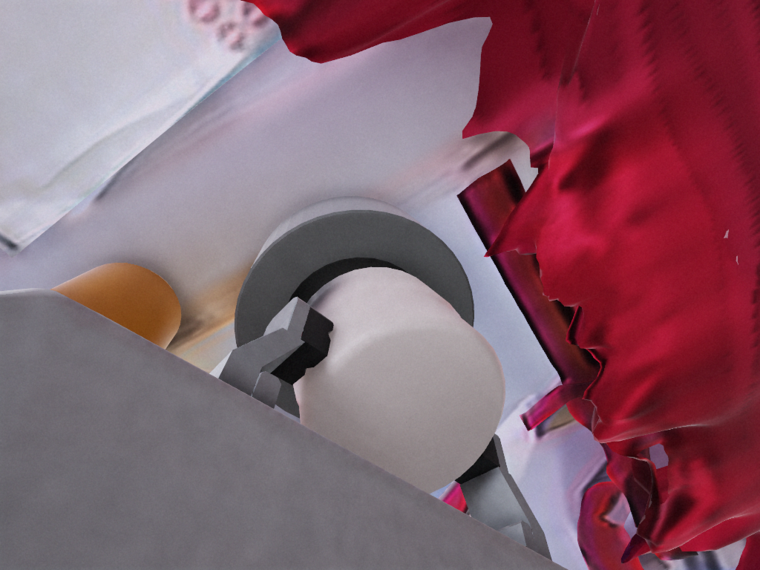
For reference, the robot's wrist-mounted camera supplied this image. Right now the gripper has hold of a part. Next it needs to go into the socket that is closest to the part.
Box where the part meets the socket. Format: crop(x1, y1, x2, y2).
crop(180, 190, 470, 480)
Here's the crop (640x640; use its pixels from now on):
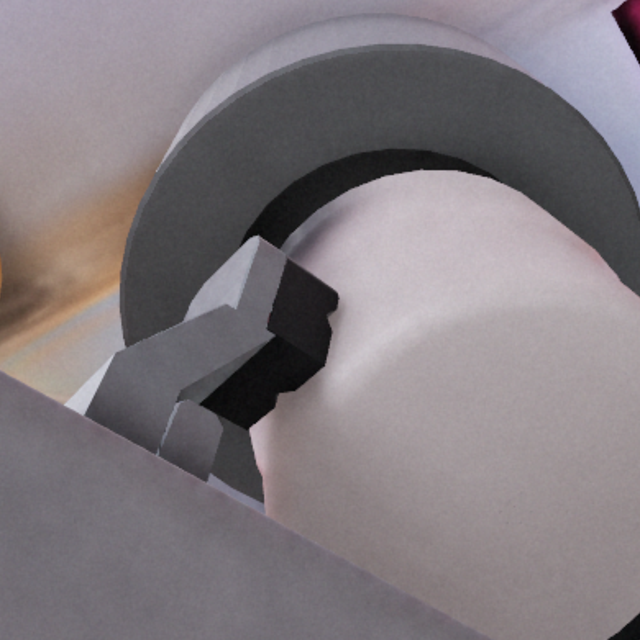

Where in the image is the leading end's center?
[426, 341]

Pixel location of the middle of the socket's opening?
[396, 310]

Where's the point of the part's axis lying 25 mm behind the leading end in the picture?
[458, 403]

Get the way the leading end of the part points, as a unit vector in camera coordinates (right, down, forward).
[-0.24, -0.28, 0.93]

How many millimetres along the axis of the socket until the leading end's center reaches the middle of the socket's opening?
19 mm

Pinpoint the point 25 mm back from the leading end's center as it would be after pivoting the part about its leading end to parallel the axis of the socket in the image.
[444, 411]

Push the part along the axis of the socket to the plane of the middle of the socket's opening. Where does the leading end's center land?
[414, 300]

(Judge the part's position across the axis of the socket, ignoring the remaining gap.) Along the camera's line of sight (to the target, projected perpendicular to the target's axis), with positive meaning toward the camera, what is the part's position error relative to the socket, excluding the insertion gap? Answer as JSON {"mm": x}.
{"mm": 1}

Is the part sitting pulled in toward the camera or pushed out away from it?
Pulled in toward the camera, 1 mm.

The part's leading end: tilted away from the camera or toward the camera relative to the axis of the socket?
Away

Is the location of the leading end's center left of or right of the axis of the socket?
Right

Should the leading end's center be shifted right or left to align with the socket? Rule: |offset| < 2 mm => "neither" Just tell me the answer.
Left

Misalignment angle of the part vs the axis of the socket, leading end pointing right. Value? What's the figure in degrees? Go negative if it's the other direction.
-6

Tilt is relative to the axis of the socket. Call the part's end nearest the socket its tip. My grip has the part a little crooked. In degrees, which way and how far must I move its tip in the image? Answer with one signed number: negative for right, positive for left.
-6°

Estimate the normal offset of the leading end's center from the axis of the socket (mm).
5
